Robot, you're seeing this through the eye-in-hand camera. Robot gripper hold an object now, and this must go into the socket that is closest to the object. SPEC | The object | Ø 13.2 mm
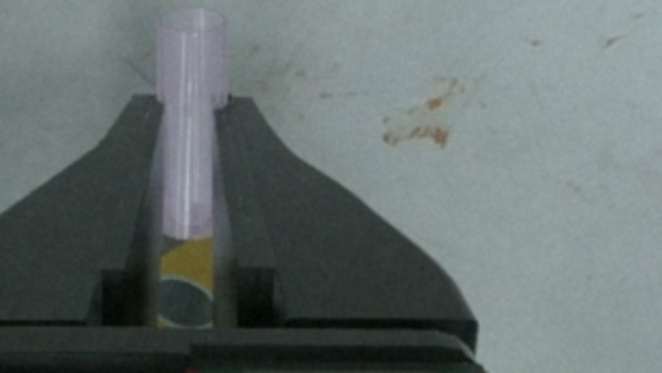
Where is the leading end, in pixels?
(190, 220)

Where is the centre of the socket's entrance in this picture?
(181, 302)

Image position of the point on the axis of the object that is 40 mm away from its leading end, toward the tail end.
(193, 19)

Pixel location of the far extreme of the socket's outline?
(189, 283)

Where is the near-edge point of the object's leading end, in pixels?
(183, 240)

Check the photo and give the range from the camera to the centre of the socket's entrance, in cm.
19.5 cm

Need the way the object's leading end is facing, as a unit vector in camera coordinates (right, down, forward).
[-0.03, 0.90, 0.44]

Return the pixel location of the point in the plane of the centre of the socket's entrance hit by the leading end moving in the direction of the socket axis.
(159, 302)

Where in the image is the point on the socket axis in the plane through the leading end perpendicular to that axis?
(214, 221)

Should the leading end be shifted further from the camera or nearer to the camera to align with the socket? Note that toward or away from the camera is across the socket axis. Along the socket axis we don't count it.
Further

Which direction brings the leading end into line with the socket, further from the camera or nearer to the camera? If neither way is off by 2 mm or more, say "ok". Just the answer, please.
Further

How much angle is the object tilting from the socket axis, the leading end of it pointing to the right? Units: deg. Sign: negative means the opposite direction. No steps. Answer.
17

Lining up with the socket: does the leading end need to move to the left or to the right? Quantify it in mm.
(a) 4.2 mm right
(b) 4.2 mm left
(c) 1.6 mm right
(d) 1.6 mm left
a

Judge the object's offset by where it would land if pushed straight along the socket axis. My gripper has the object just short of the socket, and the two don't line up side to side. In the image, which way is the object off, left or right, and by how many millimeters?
Left, 4.2 mm

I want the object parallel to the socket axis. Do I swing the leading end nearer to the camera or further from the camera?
Nearer
